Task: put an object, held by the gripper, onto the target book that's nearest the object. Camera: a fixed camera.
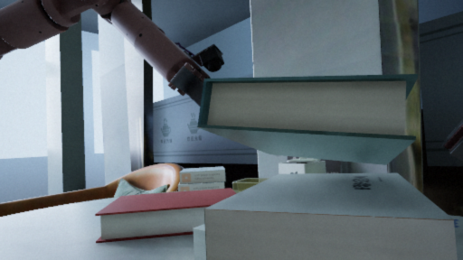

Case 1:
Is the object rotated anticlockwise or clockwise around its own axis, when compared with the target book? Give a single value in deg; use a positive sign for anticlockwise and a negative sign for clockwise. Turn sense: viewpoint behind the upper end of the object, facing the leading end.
-0.6

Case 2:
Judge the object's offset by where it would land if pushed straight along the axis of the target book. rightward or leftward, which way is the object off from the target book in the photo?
leftward

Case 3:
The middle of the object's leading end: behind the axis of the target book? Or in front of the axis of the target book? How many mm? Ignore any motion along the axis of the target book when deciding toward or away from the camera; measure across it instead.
Hard to tell from this view: somewhere between 4.0 mm in front and 24.0 mm behind. A closer look or another angle would help.

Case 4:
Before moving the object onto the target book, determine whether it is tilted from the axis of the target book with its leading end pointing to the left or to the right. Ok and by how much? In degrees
left, 8.0°

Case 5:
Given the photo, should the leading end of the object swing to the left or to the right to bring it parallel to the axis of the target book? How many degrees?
right, 8.0°

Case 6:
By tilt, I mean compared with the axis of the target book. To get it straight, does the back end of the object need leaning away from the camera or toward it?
Toward the camera

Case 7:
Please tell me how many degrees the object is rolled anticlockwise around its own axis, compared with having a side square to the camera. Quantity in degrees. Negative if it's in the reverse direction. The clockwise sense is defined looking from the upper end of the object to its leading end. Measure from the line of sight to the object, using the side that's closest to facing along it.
-8.6

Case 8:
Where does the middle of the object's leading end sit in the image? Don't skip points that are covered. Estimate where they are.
[312, 150]

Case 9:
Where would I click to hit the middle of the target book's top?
[326, 186]

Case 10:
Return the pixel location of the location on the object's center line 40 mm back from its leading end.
[315, 113]

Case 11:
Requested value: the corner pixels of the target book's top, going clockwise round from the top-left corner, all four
[203, 208], [278, 173], [397, 172], [455, 219]

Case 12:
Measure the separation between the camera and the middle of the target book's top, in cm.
31.7 cm

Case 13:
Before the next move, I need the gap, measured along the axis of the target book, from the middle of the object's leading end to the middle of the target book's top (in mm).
36.7 mm

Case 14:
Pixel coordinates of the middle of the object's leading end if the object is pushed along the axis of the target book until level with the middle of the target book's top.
[314, 185]

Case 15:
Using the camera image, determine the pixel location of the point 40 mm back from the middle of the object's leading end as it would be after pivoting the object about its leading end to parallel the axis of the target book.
[309, 112]
